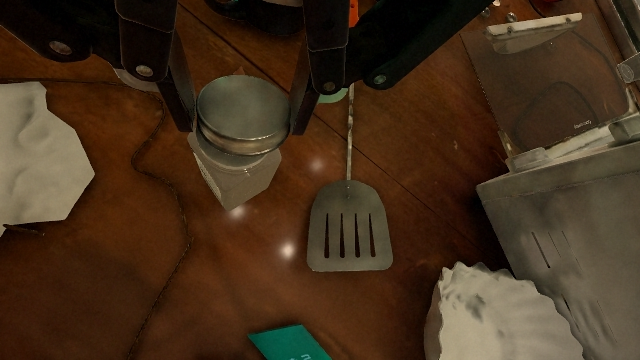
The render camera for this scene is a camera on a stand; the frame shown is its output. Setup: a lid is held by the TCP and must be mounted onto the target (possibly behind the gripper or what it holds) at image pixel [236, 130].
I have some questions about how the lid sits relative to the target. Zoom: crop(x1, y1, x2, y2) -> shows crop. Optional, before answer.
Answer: crop(110, 50, 290, 230)
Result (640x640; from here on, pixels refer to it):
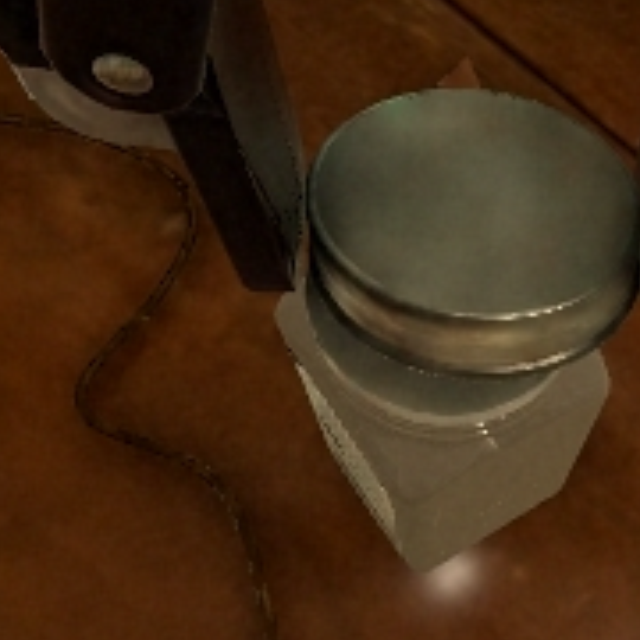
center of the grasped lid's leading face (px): (482,254)
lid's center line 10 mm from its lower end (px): (482,200)
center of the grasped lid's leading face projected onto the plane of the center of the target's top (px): (480,279)
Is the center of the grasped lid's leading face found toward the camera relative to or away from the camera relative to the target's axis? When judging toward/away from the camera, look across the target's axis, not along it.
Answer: away
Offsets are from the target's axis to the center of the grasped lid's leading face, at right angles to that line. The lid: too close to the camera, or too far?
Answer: Too far
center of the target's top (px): (448,287)
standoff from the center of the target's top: 8.2 mm
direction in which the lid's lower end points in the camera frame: [-0.23, 0.53, 0.82]
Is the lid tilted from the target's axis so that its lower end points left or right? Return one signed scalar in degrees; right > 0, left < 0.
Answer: 1
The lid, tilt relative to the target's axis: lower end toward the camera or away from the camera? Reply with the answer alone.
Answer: toward
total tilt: 18°
